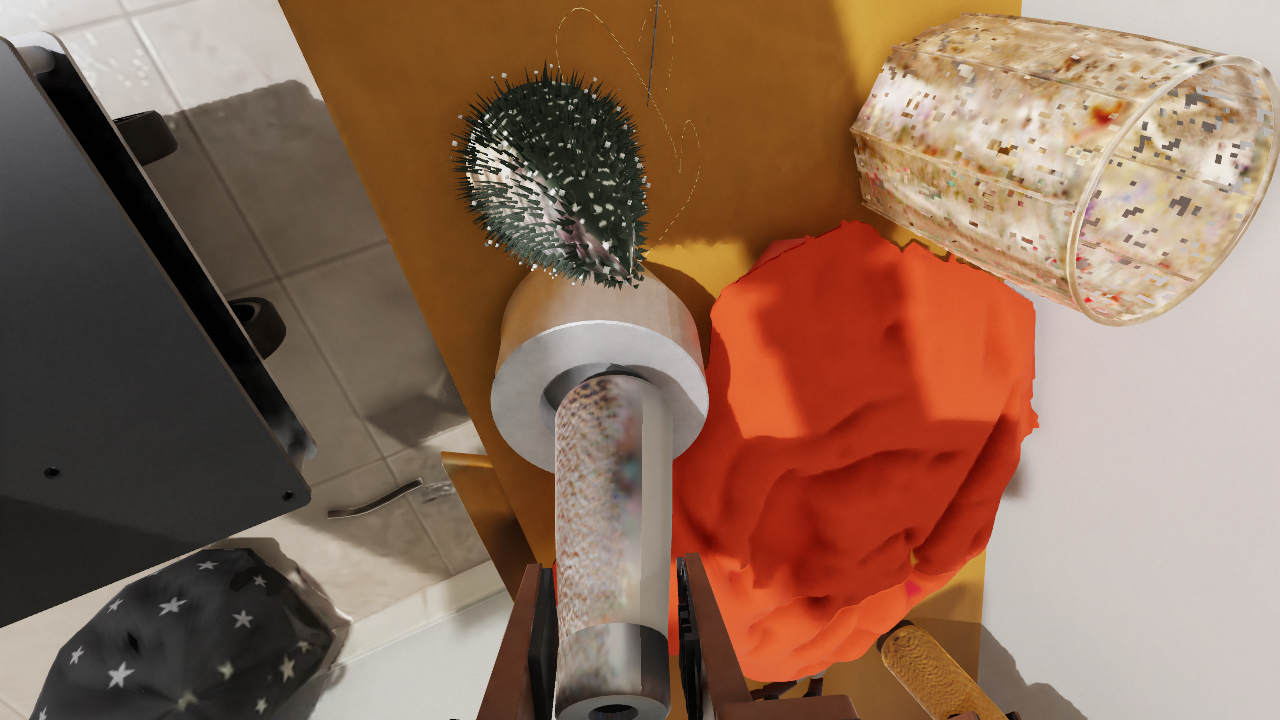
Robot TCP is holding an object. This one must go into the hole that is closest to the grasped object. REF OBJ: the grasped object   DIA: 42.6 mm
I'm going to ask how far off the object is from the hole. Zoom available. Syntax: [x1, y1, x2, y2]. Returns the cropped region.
[370, 170, 920, 720]
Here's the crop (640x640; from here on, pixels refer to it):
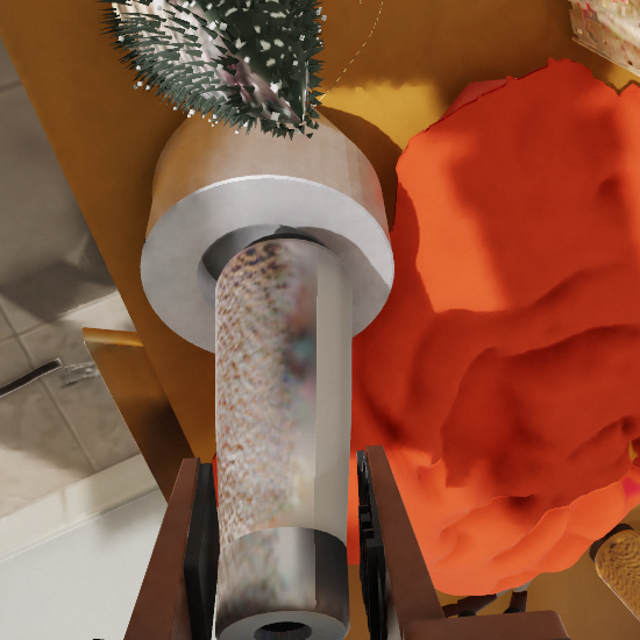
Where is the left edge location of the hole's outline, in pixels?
(196, 279)
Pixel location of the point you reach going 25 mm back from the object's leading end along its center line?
(284, 328)
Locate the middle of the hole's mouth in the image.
(268, 279)
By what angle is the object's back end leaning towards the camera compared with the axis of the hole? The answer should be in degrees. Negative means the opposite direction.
-4
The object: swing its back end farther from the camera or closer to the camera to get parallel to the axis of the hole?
Closer
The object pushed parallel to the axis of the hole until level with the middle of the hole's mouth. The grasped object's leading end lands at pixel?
(284, 256)
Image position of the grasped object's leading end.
(284, 267)
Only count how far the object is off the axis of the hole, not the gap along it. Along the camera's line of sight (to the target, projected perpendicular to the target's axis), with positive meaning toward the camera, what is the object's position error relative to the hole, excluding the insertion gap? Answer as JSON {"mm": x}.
{"mm": 10.1}
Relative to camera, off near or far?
Near
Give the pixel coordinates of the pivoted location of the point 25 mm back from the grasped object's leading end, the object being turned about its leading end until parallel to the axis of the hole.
(284, 324)
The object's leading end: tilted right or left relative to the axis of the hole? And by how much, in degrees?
0°
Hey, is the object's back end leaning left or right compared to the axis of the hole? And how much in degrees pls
0°
